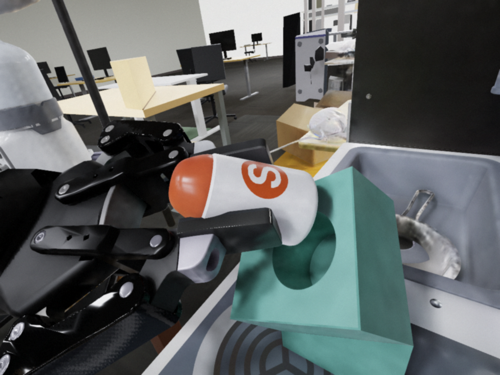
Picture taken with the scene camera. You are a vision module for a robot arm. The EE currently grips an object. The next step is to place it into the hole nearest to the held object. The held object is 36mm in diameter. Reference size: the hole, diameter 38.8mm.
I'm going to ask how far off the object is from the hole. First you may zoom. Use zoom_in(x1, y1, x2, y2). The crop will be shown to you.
zoom_in(140, 50, 430, 340)
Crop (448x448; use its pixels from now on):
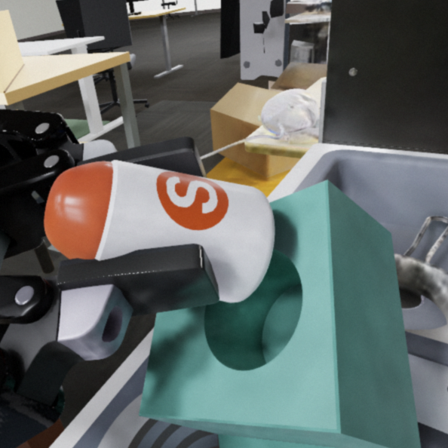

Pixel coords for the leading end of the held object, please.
(244, 245)

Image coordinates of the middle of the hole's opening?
(248, 305)

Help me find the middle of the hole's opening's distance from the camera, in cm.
13.2 cm

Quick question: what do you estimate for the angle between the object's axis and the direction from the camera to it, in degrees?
61°

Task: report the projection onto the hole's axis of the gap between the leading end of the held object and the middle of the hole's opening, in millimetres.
9.5 mm

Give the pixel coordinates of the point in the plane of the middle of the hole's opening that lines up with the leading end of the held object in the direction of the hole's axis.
(263, 256)

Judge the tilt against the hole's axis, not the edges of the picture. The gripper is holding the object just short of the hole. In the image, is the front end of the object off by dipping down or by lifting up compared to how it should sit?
up

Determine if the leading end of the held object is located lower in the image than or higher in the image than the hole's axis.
Higher

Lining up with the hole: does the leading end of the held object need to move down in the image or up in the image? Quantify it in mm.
Down, 15.9 mm

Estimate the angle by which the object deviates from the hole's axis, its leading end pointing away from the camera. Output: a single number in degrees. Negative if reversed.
-12

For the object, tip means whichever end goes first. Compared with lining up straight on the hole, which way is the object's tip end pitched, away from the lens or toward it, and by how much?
Toward the lens, 12°

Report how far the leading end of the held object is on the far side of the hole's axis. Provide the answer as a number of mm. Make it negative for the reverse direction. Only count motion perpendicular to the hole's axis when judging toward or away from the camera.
3.8
